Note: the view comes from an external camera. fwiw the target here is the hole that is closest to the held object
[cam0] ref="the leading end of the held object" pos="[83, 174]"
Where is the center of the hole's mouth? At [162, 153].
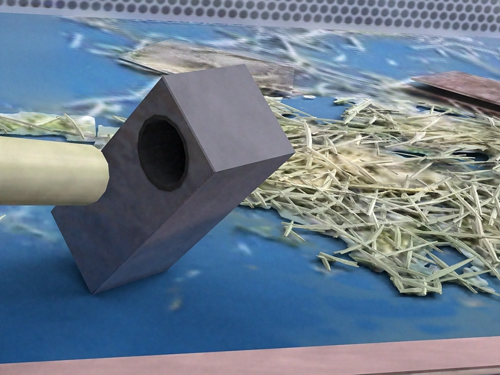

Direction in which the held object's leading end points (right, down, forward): [0.45, 0.02, 0.89]
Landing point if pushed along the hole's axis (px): [149, 160]
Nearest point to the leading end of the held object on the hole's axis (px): [96, 167]

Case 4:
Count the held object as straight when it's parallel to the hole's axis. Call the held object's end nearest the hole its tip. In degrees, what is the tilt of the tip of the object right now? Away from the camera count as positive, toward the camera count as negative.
+20°

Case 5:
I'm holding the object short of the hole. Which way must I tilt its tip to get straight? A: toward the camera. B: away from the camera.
A

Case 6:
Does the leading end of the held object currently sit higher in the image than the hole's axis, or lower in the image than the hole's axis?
Lower

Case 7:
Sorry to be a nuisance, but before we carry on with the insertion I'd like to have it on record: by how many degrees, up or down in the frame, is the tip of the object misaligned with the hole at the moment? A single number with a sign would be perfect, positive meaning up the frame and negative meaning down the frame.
-9°

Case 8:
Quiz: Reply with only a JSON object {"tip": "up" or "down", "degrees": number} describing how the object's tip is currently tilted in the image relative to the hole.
{"tip": "down", "degrees": 9}

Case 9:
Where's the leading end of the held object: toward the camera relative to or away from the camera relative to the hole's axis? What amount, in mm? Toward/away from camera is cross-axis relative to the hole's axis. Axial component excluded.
Away, 8 mm

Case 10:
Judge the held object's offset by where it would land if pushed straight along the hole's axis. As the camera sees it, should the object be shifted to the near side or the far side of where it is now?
the near side
